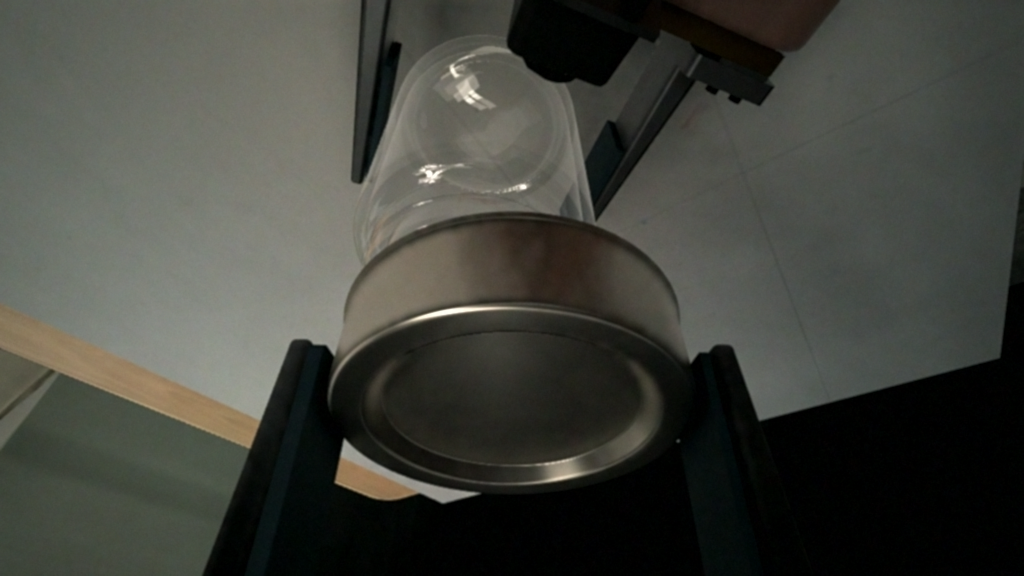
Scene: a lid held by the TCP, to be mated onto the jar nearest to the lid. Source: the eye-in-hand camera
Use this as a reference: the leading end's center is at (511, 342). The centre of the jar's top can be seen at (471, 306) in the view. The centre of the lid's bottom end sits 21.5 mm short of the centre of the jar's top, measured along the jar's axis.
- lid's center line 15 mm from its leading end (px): (511, 400)
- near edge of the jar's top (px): (471, 219)
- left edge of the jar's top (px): (360, 302)
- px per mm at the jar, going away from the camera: 2.4
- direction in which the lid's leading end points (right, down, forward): [0.00, -0.71, 0.70]
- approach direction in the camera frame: [0.00, -0.72, 0.69]
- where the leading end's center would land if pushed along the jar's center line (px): (511, 275)
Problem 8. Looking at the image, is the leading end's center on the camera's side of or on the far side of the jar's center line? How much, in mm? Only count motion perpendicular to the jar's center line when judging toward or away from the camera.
12.8 mm to the camera's side
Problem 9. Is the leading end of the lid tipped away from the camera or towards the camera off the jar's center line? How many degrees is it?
1° away
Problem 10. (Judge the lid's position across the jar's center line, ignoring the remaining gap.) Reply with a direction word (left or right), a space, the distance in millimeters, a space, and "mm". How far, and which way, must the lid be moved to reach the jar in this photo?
left 10.4 mm
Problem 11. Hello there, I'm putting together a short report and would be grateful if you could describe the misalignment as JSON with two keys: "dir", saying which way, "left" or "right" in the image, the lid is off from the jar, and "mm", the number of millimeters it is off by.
{"dir": "right", "mm": 10.4}
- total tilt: 1°
